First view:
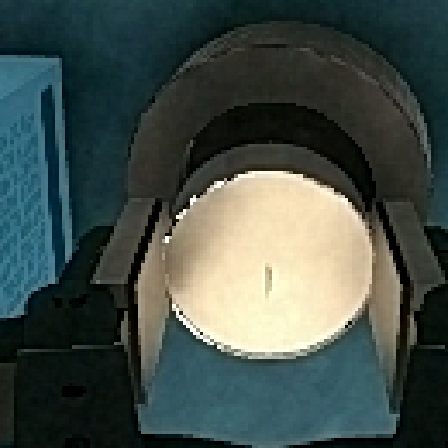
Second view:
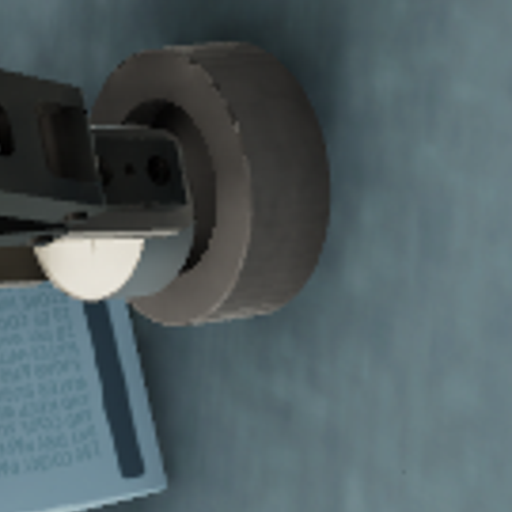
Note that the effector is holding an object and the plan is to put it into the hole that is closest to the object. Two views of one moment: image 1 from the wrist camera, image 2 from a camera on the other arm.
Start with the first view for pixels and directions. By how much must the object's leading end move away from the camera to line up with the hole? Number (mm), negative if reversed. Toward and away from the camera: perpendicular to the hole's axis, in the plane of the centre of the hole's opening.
-4.1

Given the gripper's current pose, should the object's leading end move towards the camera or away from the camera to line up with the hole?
towards

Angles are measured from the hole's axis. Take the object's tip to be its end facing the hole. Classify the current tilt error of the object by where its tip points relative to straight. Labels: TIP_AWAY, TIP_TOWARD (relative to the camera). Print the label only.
TIP_AWAY

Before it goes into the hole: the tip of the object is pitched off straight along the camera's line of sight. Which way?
Away from the lens

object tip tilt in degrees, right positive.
-7.8

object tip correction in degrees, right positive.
7.8

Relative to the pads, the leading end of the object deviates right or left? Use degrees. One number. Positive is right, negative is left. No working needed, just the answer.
-0.2
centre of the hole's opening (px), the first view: x=275, y=196
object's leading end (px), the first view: x=269, y=234
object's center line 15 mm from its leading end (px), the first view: x=269, y=270
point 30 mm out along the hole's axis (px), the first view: x=250, y=267
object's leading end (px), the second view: x=134, y=210
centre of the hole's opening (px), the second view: x=161, y=188
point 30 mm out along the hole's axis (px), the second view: x=49, y=201
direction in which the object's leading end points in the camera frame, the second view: [0.81, -0.07, 0.58]
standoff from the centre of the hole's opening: 8.4 mm
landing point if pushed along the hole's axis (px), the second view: x=165, y=206
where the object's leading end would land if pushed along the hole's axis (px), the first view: x=275, y=216
